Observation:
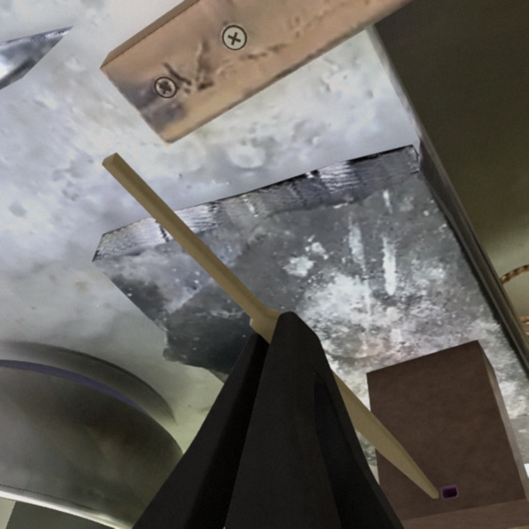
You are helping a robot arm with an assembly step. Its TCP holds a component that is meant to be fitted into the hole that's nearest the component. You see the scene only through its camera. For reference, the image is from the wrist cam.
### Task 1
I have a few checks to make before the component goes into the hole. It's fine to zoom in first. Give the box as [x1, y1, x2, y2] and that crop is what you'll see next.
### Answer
[380, 429, 480, 529]
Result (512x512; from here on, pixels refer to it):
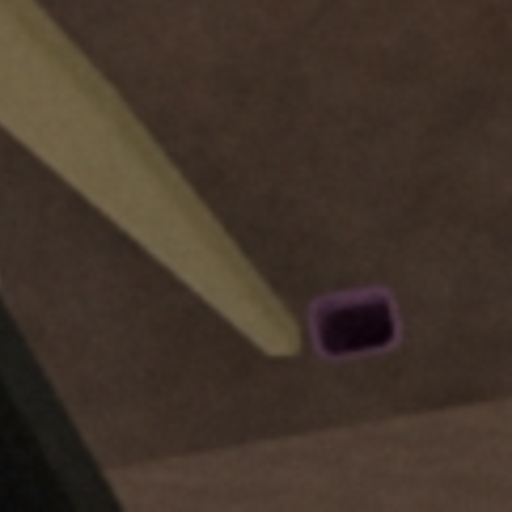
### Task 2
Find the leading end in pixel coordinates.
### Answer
(283, 338)
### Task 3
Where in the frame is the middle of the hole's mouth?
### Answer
(354, 323)
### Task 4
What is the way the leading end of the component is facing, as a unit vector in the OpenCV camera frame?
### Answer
[0.53, 0.60, 0.60]
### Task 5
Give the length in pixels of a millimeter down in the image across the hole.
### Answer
14.0
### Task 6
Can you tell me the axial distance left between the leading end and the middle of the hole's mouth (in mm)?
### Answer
5.8
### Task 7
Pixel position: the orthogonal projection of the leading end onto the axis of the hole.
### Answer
(327, 293)
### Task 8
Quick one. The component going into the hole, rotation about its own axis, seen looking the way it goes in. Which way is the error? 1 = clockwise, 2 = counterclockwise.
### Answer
1
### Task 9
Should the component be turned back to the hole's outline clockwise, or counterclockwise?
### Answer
counterclockwise
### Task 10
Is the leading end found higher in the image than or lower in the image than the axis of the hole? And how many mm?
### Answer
2.4 mm lower
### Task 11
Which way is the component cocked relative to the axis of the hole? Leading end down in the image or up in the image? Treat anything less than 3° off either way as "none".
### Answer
none
